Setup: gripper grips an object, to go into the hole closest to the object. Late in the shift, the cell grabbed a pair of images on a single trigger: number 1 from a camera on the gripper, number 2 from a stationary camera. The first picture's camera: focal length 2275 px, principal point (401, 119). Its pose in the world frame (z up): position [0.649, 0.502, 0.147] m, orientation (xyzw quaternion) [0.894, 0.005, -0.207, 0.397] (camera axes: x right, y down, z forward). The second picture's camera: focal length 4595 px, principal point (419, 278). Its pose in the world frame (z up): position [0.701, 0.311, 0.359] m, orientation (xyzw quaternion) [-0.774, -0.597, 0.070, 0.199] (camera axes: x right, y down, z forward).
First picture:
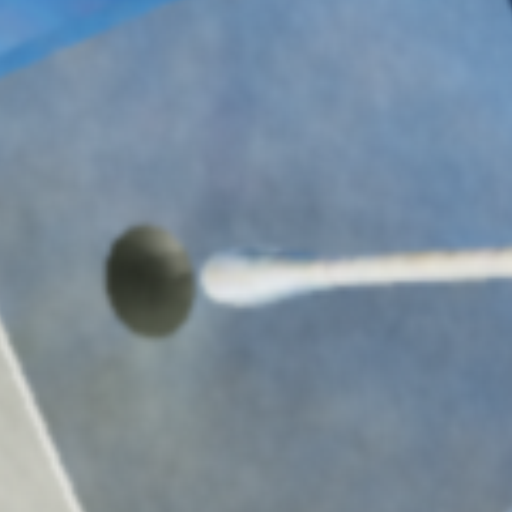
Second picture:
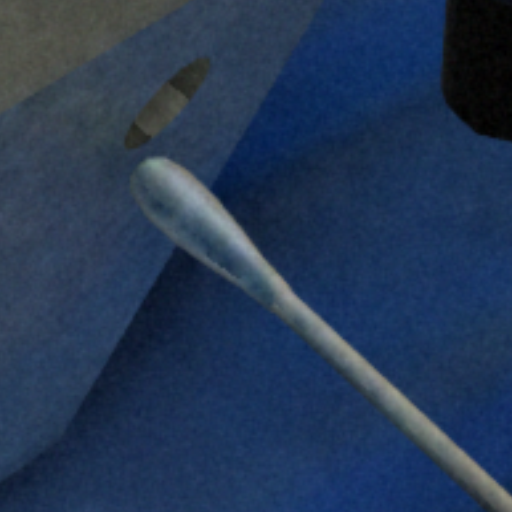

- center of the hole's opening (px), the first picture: (151, 281)
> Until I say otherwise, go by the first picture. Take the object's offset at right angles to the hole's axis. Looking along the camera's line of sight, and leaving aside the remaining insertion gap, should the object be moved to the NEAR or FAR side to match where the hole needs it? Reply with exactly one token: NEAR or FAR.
NEAR
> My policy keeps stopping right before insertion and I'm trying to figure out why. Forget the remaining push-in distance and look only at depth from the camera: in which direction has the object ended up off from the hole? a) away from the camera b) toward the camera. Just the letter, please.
a
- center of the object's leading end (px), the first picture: (211, 277)
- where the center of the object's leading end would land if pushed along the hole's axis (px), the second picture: (126, 156)
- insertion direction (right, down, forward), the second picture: [-0.72, -0.67, 0.19]
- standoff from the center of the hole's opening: 1.3 mm
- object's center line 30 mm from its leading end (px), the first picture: (482, 263)
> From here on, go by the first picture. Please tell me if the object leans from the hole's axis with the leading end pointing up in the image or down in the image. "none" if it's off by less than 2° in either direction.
up
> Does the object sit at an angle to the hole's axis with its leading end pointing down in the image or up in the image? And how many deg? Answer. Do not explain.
up, 6°
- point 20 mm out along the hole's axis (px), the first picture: (328, 239)
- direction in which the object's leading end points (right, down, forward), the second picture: [-0.70, -0.64, 0.31]
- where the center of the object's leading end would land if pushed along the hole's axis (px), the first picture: (201, 279)
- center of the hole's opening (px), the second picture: (167, 103)
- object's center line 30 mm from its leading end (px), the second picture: (427, 436)
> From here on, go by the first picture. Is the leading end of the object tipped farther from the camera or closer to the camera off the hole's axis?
farther
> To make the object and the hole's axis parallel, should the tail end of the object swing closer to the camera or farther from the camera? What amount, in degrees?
farther, 4°
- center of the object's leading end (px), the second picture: (139, 167)
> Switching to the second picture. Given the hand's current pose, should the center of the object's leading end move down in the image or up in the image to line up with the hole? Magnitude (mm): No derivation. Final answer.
up, 4.8 mm
